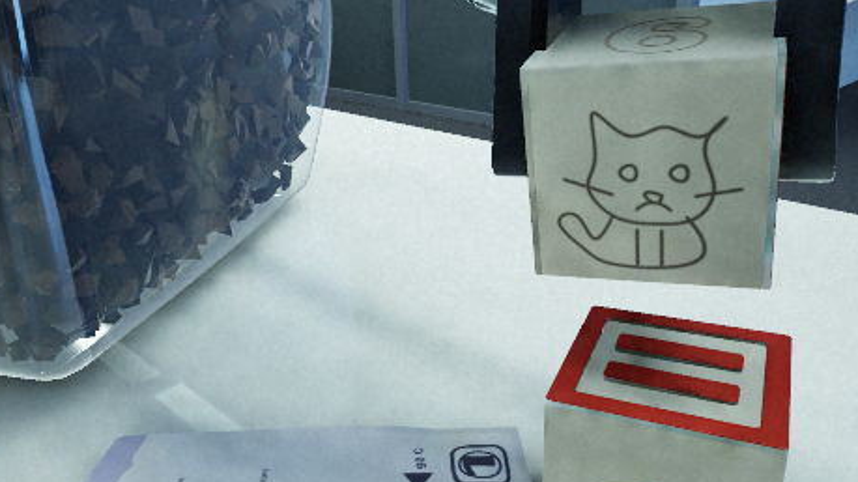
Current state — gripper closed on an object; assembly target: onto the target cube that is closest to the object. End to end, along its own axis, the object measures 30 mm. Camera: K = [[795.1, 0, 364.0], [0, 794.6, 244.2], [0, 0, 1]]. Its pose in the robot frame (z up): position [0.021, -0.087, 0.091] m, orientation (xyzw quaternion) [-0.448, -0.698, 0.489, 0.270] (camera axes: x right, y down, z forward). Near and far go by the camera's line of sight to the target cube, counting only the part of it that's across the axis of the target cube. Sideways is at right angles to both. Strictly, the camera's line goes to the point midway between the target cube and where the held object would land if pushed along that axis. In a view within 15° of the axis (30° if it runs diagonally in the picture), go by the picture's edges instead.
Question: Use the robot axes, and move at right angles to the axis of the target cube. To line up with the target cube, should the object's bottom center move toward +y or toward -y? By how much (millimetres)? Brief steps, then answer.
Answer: Move to the right ≈ 3.7 mm, along [-0.10, 1.00, 0.00]
Move further from the camera ≈ -13.1 mm, along [-1.00, -0.10, 0.00]
y: 3.7 × 1.0 + -13.1 × -0.1 = 5.0 mm
Final answer: 5.0 mm +y
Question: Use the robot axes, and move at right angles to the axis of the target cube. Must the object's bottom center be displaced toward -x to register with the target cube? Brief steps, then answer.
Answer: Move to the right ≈ 3.7 mm, along [-0.10, 1.00, 0.00]
Move further from the camera ≈ -13.1 mm, along [-1.00, -0.10, 0.00]
x: 3.7 × -0.1 + -13.1 × -1.0 = 12.7 mm
Final answer: no
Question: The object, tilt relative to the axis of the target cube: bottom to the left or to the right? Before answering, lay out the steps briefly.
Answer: Bottom at (658, 234)
30 mm back along its center line: (657, 32)
If it were straight, that would be at (675, 27)
The difference has a component of 16.7 px to the left
At about 7.99 px/mm, that's 16.7 / 7.99 = 2.1 mm
Its back end leans asin(2.1 / 30) = 4° that way, so its bottom points to the right
Final answer: right
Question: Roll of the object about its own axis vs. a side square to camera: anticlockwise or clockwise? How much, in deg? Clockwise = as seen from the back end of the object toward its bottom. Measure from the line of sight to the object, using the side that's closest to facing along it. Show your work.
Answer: Across its bottom, its midline runs from (557, 230) to (771, 238)
Square to the camera, that would run from (555, 235) to (770, 233)
So it's rolled about 6° clockwise
Final answer: 6° clockwise
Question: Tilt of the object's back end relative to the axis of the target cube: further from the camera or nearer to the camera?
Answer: nearer
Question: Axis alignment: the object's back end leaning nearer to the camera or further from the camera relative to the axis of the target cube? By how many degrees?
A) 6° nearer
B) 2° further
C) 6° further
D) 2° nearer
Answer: A
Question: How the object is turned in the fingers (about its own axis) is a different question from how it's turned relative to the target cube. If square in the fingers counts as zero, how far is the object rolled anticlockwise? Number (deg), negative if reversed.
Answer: 1
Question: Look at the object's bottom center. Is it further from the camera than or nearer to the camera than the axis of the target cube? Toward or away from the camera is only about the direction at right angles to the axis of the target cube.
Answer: further
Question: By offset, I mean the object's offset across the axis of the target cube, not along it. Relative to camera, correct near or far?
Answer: Near
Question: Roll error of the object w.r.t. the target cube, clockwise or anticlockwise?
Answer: anticlockwise
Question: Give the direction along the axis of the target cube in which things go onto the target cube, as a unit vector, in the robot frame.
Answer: [0.00, 0.00, -1.00]
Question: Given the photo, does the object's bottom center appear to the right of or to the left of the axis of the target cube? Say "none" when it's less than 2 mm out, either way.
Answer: left
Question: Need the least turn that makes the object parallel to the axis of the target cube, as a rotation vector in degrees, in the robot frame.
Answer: [-3, -6, 0]
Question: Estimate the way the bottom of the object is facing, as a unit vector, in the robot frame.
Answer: [-0.10, 0.06, -0.99]
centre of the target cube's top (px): (674, 363)
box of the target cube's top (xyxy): [542, 302, 793, 448]
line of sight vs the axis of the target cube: 60°
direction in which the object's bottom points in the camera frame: [0.16, 0.89, 0.43]
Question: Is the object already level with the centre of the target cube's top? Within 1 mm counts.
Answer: no
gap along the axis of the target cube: 14.0 mm
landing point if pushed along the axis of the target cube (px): (651, 318)
